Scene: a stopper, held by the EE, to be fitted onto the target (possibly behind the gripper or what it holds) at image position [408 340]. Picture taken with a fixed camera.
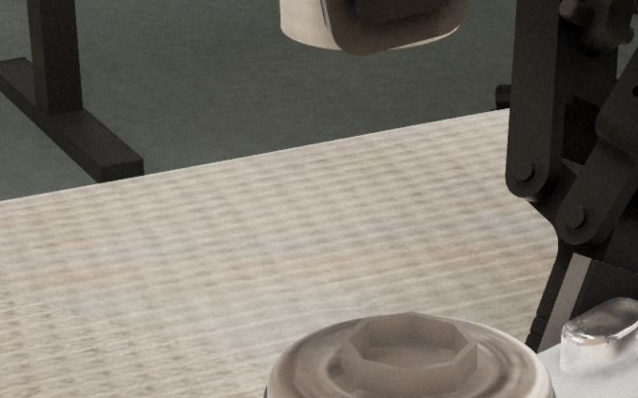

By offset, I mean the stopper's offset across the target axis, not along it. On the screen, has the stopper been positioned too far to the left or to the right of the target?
It has been positioned too far to the left.
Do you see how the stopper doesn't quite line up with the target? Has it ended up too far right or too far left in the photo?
It's ended up too far left.
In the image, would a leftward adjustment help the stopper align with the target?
No
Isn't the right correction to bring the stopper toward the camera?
No
